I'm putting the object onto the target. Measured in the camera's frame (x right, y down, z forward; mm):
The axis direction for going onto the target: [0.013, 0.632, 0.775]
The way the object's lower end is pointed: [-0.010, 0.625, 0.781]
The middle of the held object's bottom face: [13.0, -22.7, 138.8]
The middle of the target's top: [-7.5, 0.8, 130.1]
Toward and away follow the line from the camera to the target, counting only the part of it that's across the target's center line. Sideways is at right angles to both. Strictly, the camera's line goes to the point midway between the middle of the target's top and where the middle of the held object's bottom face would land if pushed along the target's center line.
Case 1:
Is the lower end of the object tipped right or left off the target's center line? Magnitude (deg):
Left, 1°

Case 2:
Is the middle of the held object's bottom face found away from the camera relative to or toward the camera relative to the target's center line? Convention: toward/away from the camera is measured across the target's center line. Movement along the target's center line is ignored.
Away

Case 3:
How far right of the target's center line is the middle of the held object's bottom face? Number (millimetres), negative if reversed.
20.3
